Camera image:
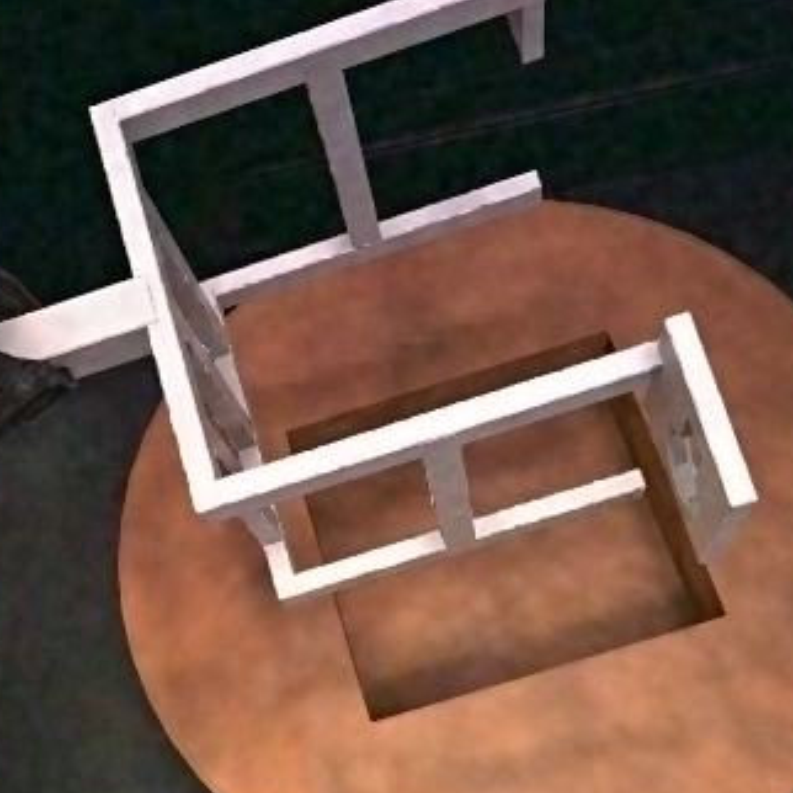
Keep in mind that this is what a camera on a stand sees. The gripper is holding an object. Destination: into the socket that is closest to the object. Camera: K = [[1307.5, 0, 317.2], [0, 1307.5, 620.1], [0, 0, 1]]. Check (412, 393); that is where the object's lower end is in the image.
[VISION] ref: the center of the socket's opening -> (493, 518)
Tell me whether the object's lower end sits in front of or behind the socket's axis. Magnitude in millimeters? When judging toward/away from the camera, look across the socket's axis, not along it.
Behind, 13.4 mm

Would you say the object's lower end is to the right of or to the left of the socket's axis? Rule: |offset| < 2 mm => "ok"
Left

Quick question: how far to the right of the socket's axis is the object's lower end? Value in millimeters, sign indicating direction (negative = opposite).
-13.7

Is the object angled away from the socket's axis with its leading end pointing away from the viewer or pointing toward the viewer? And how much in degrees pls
Away, 10 degrees

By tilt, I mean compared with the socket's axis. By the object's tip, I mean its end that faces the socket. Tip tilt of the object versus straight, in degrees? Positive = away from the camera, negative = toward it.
+10°

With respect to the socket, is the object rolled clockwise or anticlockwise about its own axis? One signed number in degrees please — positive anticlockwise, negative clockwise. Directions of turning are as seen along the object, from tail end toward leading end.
-1

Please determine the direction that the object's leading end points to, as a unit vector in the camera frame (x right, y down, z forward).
[0.16, 0.18, 0.97]

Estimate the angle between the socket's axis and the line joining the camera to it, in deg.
25 degrees

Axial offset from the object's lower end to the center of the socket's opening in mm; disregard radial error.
34.1 mm

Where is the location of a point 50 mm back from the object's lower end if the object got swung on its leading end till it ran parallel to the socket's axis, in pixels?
(385, 237)

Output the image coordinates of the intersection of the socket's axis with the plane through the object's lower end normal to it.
(488, 444)
